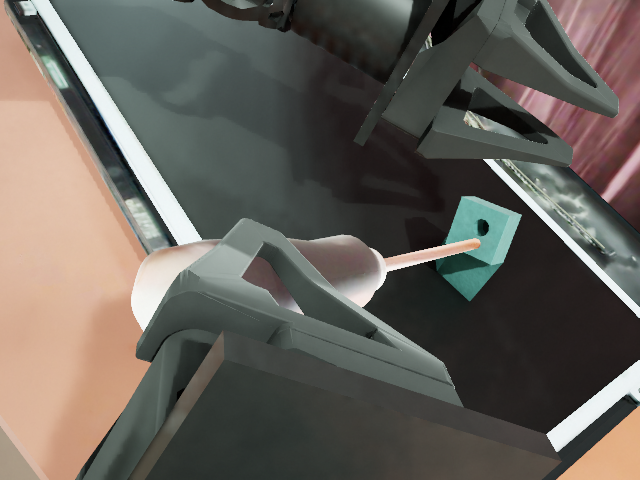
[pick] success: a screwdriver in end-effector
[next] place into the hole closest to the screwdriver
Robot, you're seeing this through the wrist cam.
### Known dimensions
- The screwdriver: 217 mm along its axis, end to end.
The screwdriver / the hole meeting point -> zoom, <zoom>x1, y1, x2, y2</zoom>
<zoom>410, 190, 510, 290</zoom>
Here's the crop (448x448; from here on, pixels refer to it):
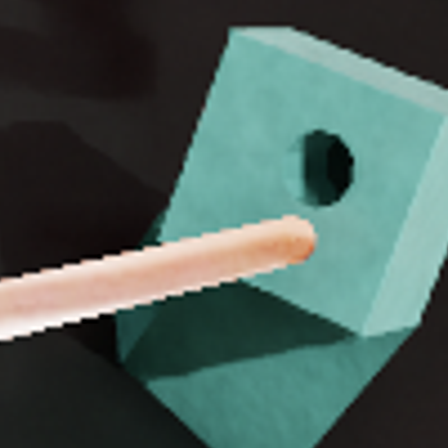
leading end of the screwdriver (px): [293, 240]
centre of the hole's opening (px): [317, 169]
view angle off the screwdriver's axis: 24 degrees
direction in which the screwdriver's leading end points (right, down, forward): [0.61, -0.06, 0.79]
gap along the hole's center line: 4.9 mm
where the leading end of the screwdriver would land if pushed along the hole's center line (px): [309, 237]
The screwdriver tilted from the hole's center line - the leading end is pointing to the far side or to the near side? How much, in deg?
far side, 1 degree
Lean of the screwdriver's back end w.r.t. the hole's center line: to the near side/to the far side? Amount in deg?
near side, 1 degree
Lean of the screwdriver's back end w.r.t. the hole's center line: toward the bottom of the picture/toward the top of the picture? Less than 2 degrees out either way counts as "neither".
neither
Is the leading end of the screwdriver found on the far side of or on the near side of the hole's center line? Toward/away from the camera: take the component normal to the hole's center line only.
far side
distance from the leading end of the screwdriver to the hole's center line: 8.6 mm
